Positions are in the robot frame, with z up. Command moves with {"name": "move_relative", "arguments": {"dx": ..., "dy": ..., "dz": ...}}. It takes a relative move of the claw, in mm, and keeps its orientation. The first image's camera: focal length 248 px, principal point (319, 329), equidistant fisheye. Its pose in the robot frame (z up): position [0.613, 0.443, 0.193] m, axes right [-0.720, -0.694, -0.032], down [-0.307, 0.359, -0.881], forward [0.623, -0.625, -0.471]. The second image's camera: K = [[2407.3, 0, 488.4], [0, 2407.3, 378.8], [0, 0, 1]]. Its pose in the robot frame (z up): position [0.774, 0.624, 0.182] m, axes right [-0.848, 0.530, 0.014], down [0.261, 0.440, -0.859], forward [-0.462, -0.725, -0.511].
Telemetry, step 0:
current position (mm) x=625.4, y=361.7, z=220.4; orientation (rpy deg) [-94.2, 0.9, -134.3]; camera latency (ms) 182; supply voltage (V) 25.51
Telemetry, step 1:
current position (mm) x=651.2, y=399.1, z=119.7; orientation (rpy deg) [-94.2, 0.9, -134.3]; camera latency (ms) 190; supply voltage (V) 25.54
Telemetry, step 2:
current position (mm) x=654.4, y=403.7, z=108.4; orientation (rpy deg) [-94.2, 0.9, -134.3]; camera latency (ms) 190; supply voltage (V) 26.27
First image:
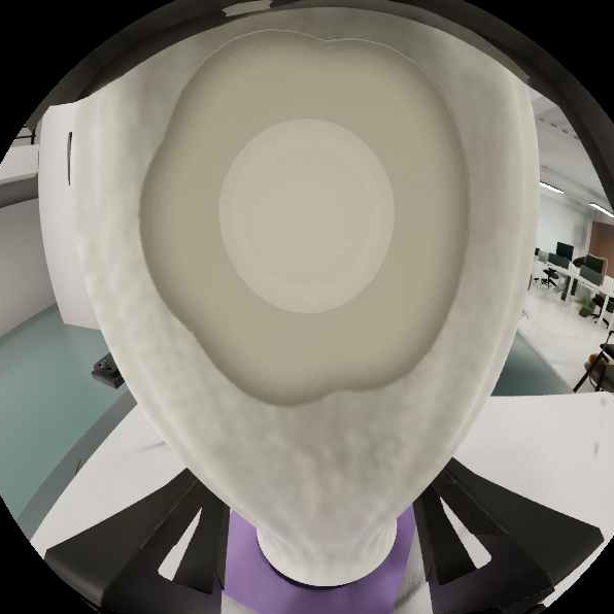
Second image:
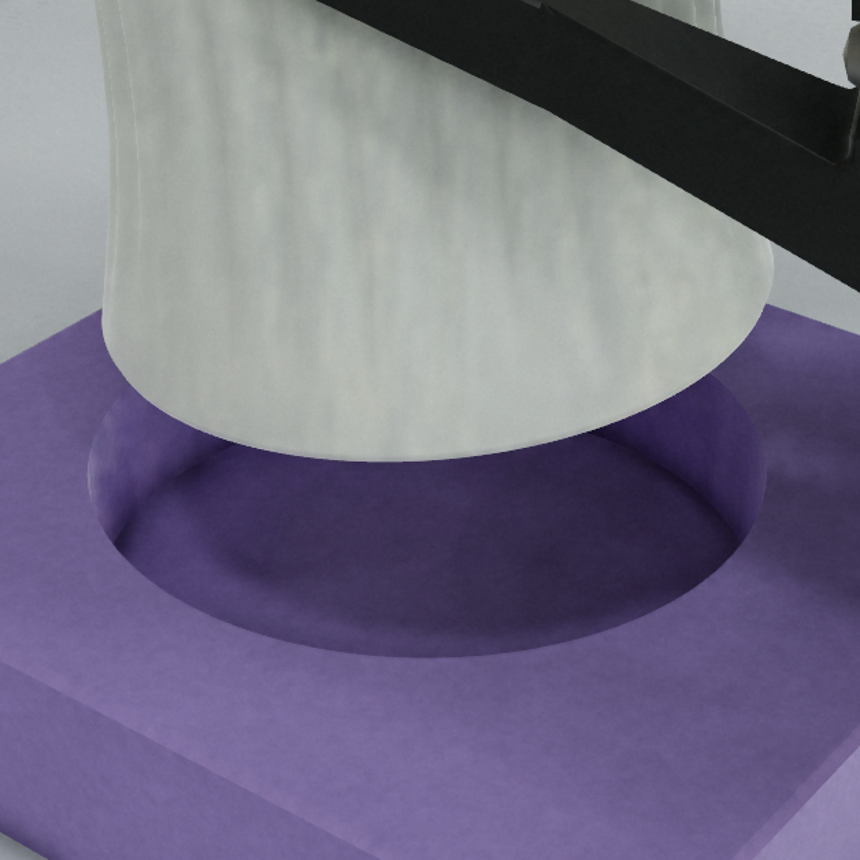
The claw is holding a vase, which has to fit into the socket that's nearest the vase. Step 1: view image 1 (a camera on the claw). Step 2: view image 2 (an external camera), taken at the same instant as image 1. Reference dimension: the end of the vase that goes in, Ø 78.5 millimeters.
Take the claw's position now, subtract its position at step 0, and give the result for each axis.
x=29.0, y=42.0, z=-112.0
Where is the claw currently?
x=654.4, y=403.7, z=108.4
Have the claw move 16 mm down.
{"name": "move_relative", "arguments": {"dx": 0.0, "dy": 0.0, "dz": -16.0}}
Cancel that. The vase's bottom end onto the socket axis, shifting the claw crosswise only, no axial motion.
{"name": "move_relative", "arguments": {"dx": 3.1, "dy": 3.0, "dz": 0.0}}
